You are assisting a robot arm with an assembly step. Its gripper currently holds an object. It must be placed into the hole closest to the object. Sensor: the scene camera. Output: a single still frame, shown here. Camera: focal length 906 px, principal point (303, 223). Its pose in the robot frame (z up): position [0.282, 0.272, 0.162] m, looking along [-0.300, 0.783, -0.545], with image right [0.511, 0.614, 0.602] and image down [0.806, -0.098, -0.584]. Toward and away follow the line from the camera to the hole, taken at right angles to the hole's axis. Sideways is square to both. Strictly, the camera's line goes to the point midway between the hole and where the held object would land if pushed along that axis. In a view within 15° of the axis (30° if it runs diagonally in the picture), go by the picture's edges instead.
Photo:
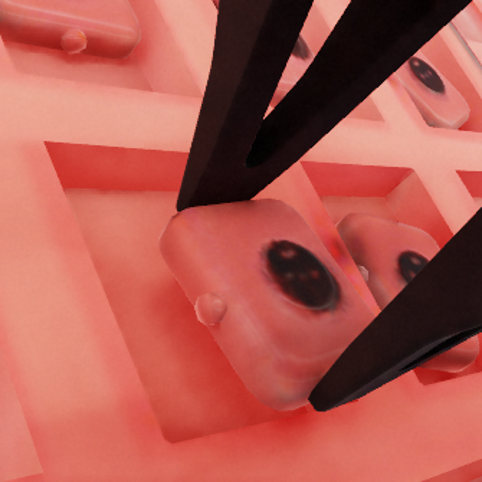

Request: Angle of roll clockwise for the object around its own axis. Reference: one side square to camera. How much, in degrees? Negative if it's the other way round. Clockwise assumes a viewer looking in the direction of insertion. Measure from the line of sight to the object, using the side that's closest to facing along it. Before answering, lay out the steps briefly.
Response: Across its bottom, its midline runs from (209, 224) to (327, 398)
Square to the camera, that would run from (183, 235) to (348, 381)
So it's rolled about 22° clockwise
So: +22

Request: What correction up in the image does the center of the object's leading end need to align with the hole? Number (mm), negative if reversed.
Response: +12.2

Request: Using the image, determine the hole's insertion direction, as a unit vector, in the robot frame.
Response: [0.00, 0.00, -1.00]

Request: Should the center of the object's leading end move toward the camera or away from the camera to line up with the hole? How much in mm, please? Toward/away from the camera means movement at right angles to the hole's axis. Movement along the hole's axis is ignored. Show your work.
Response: Bottom at (265, 307), hole at (205, 275)
Gap along the axis ≈ 3.9 mm
Pushed straight in, it lands at (253, 318)
Its miss has a component of 4.8 px away from the camera
Scale that way ≈ 3.39 px/mm
Offset = 4.8 / 3.39 = 1.4 mm
So: toward, 1.4 mm

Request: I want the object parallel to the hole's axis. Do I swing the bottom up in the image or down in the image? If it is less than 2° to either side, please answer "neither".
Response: up

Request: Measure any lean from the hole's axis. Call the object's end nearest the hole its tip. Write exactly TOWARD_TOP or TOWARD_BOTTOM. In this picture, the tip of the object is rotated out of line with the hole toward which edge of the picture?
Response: TOWARD_BOTTOM

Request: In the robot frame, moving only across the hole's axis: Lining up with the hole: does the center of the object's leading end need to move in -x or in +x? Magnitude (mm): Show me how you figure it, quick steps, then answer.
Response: Move down in the image ≈ -12.2 mm, along [0.93, 0.36, 0.00]
Move away from the camera ≈ -1.4 mm, along [-0.36, 0.93, 0.00]
x: -12.2 × 0.93 + -1.4 × -0.36 = -10.8 mm
So: -x, 10.8 mm

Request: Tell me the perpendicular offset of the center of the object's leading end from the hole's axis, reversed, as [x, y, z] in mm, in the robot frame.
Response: [-10.9, -5.7, 0.0]

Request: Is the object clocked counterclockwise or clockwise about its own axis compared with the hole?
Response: counterclockwise

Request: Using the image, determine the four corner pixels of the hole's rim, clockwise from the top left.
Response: (41, 140), (233, 155), (359, 402), (165, 446)

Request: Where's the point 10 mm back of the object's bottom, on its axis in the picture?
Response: (294, 275)

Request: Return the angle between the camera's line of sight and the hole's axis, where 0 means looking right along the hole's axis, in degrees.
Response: 50°

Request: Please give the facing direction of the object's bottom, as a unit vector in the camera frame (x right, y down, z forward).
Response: [-0.55, 0.65, 0.53]

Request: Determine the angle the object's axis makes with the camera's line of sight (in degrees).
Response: 52°

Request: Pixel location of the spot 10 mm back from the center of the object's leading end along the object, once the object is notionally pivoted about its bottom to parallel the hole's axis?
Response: (297, 278)

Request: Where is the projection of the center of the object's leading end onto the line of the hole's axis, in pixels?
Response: (216, 264)
